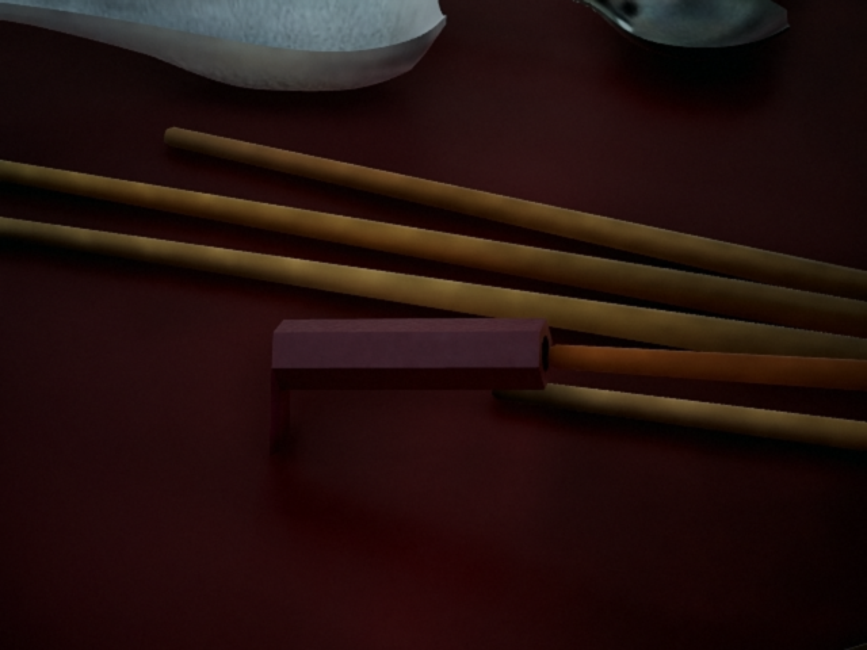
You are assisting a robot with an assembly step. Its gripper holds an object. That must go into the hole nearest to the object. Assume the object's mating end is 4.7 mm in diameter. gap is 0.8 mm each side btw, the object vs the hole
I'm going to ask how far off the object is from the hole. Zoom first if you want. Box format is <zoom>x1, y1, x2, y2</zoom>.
<zoom>520, 240, 740, 460</zoom>
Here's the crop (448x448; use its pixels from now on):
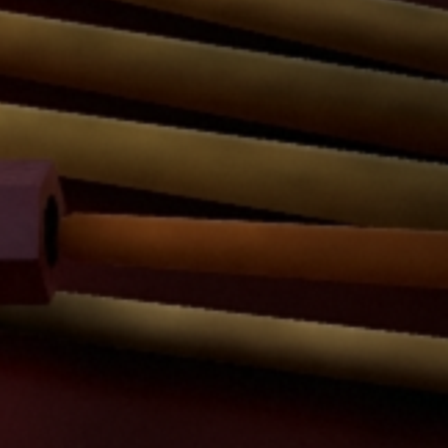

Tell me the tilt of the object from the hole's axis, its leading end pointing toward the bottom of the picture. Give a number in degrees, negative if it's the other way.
-4

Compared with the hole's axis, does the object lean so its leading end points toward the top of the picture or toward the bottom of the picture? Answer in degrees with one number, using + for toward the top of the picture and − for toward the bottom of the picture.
4

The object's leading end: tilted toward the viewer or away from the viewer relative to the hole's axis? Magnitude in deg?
2° away
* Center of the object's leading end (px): (60, 236)
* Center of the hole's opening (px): (51, 231)
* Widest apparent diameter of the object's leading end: 50 px
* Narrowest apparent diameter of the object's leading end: 11 px
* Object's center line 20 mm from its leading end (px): (293, 250)
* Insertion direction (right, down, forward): [-0.97, 0.01, 0.25]
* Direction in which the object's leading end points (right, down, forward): [-0.96, -0.06, 0.27]

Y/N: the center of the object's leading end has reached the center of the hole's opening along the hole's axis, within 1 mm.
Yes
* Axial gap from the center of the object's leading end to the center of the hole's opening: 0.7 mm
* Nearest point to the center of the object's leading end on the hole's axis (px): (59, 231)
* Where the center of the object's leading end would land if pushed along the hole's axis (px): (52, 236)
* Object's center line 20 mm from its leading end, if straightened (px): (294, 236)
